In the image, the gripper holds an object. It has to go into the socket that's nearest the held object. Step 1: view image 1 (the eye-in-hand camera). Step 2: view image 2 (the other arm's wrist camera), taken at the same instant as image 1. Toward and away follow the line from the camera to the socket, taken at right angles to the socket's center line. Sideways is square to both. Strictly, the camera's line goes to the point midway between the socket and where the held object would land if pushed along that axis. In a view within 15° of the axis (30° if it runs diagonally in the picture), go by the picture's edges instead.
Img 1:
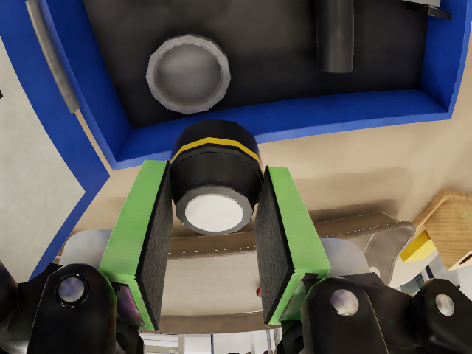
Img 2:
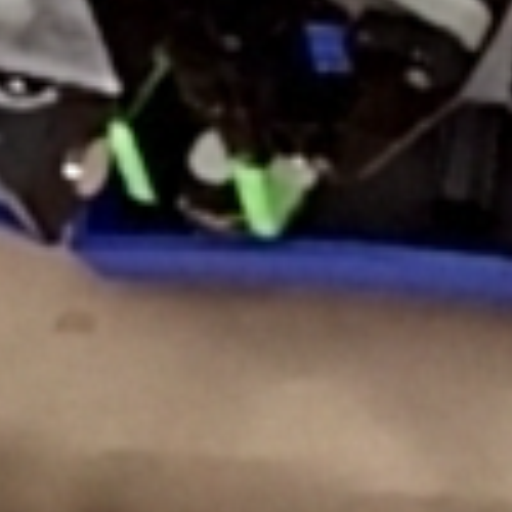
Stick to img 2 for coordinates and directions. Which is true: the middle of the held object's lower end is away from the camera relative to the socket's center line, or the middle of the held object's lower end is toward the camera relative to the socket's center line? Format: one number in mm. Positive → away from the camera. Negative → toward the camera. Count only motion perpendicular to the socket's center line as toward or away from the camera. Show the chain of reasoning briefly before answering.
Img 2: leading end at (241, 187), socket at (242, 188)
Img 1: leading end at (216, 155), socket at (187, 76)
Let g be the gap along the axis, d the offset away from img 2's camera, and s the offset to the right in img 2
s ≈ 0.0 mm
In img 2 it looks 0.3 mm out along the axis: 0.4 g + 0.92 d = 0.3
In img 1 it looks 21.2 mm out along the axis: 0.34 g - 0.36 d - 0.87 s = 21.2
Solving: g = 42.9 mm, d = -18.3 mm
=> -18.3
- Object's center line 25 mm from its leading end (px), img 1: (214, 215)
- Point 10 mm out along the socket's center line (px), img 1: (184, 84)
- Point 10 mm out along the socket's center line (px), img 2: (235, 177)
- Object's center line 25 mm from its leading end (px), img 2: (219, 154)
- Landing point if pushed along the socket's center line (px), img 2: (268, 234)
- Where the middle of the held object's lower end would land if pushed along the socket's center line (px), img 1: (217, 101)
